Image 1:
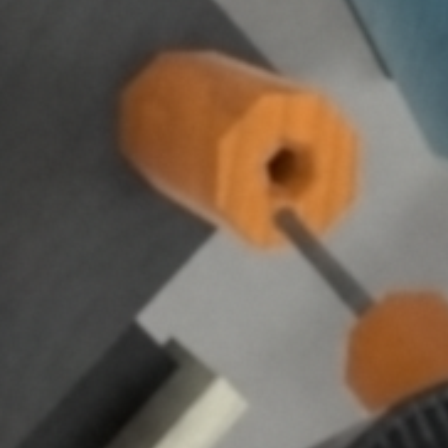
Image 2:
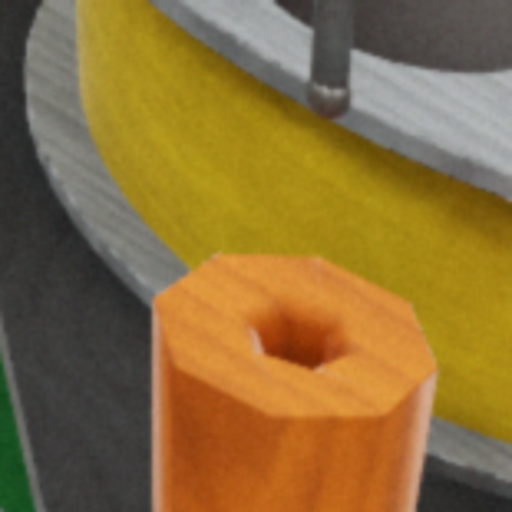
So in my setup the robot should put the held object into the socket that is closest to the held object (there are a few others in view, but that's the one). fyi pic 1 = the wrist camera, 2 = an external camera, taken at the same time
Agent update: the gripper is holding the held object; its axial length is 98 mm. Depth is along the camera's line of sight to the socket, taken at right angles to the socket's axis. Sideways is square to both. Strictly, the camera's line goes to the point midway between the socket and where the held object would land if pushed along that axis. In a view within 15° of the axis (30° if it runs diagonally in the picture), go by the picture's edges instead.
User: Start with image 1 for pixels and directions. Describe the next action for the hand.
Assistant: Tilt the held object's tail end 7° up in the image and 3° away from the camera, pivoting on its leading end. Shift the held object 5.9 mm up in the image and 5.0 mm away from the camera. Then slide it straight in.
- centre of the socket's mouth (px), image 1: [289, 170]
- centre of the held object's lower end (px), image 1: [282, 215]
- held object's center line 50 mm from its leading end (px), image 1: [410, 358]
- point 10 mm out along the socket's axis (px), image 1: [318, 184]
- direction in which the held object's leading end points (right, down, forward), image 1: [-0.30, -0.13, 0.95]
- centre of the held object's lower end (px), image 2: [327, 118]
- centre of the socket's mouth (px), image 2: [298, 331]
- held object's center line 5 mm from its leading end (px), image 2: [331, 50]
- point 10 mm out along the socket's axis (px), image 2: [307, 221]
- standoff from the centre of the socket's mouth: 14.5 mm
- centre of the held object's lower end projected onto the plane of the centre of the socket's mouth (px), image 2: [313, 281]
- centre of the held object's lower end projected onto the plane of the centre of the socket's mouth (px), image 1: [242, 193]
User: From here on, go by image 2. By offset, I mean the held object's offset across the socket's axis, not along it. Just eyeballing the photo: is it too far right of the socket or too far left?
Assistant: It's too far right.
